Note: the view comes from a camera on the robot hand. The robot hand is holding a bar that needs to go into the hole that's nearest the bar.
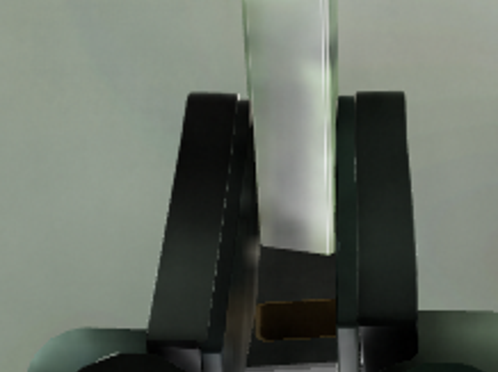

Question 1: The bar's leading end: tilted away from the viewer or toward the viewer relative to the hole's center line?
Away

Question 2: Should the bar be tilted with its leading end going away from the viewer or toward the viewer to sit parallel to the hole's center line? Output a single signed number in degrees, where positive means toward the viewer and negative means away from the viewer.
10

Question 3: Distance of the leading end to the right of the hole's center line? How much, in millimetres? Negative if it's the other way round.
-0.2

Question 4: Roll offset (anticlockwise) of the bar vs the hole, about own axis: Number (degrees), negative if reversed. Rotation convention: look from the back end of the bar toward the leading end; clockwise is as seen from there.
-15

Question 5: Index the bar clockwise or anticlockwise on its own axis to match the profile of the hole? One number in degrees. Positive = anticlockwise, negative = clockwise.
15

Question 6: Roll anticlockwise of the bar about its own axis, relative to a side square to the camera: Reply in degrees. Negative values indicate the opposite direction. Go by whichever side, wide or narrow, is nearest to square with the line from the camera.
-13

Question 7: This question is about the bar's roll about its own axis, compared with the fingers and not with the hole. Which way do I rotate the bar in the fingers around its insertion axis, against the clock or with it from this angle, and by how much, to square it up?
Against the clock, 11°

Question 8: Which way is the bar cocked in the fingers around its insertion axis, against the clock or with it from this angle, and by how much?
With the clock, 11°

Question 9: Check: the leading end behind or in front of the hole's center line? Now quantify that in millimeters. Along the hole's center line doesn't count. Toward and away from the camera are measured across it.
Behind, 2.3 mm

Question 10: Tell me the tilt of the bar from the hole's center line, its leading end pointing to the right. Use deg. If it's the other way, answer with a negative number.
0

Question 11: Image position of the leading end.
(299, 236)

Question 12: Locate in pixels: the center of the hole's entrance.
(305, 319)

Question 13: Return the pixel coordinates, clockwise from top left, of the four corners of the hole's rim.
(258, 304), (348, 298), (353, 334), (259, 340)

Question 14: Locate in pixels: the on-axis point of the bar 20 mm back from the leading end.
(294, 107)

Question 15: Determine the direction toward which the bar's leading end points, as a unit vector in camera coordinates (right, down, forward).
[0.05, 0.77, 0.63]

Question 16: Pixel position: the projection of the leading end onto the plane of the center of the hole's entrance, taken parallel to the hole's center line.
(303, 307)

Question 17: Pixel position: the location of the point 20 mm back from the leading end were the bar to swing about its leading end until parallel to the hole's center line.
(292, 87)
